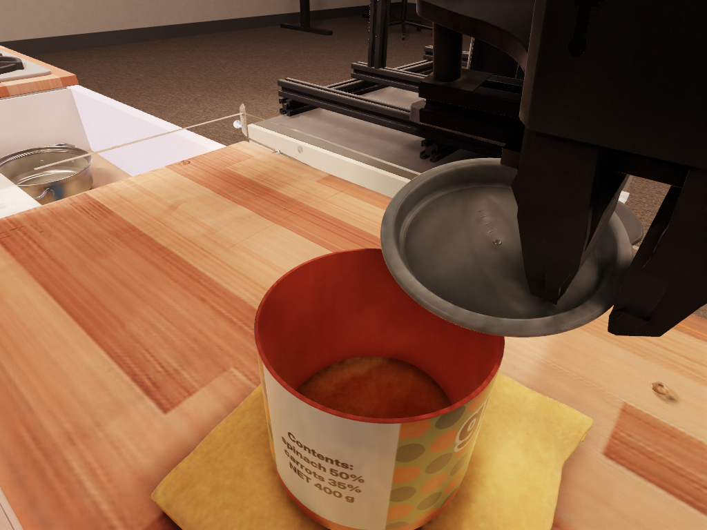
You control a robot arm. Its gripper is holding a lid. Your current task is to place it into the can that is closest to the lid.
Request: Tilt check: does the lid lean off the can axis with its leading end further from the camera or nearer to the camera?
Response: further
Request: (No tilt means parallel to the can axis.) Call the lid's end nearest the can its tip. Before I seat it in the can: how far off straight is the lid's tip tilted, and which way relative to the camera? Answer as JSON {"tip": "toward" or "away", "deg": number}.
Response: {"tip": "away", "deg": 14.7}
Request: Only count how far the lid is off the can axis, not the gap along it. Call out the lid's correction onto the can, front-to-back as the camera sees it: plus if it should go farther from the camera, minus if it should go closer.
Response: -29 mm
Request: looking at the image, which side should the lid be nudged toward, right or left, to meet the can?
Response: left
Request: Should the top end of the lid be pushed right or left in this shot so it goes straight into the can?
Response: Right.
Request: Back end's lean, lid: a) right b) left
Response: b
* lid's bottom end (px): (496, 246)
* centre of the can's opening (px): (378, 315)
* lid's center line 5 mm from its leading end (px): (499, 234)
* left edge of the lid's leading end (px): (400, 233)
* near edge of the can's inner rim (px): (346, 413)
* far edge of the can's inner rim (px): (399, 252)
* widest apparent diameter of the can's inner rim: 241 px
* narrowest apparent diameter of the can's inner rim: 166 px
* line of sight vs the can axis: 47.7°
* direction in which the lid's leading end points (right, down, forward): [0.08, 0.65, 0.76]
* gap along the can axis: 9 mm
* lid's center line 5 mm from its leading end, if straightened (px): (500, 231)
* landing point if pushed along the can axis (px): (489, 271)
